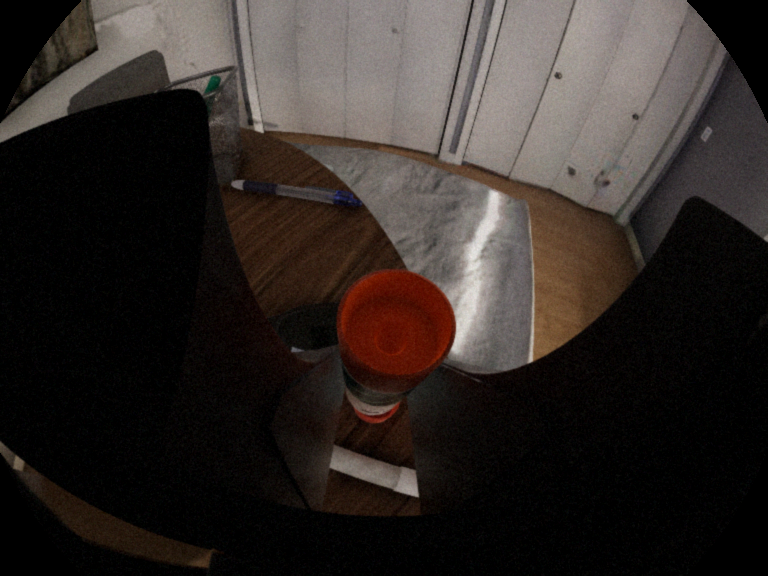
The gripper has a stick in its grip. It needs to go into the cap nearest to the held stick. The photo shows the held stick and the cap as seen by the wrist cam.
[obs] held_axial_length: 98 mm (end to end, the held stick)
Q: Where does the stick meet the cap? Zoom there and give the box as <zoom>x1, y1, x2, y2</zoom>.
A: <zoom>320, 340, 440, 460</zoom>
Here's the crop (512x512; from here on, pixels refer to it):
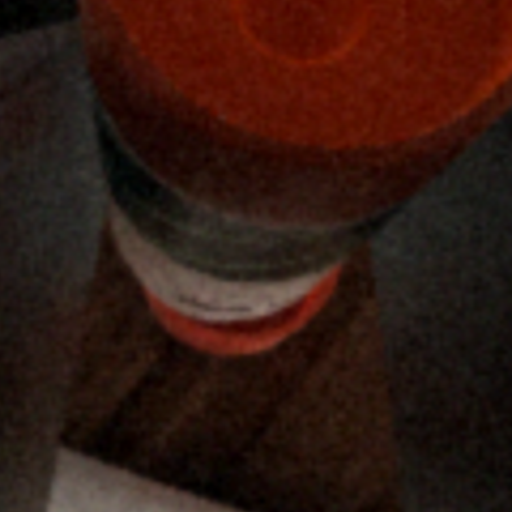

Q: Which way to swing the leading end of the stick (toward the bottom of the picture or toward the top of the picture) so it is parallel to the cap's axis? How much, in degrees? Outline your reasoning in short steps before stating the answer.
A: Leading end at (219, 228)
50 mm back along its center line: (253, 135)
If it were straight, that would be at (242, 130)
The difference has a component of 4.9 px toward the bottom of the picture
At about 11.15 px/mm, that's 4.9 / 11.15 = 0.4 mm
Its rear end leans asin(0.4 / 50) = 0° that way
=> 0°

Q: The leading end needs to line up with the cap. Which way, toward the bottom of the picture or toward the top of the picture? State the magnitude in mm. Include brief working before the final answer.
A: Leading end at (219, 228), cap at (239, 241)
Gap along the axis ≈ 3.7 mm
Pushed straight in, it lands at (218, 233)
Its miss has a component of 7.7 px toward the top of the picture
Scale that way ≈ 7.61 px/mm
Offset = 7.7 / 7.61 = 1.0 mm
=> down, 1.0 mm
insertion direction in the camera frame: [-0.08, 0.51, 0.85]
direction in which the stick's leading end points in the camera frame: [-0.10, 0.50, 0.86]
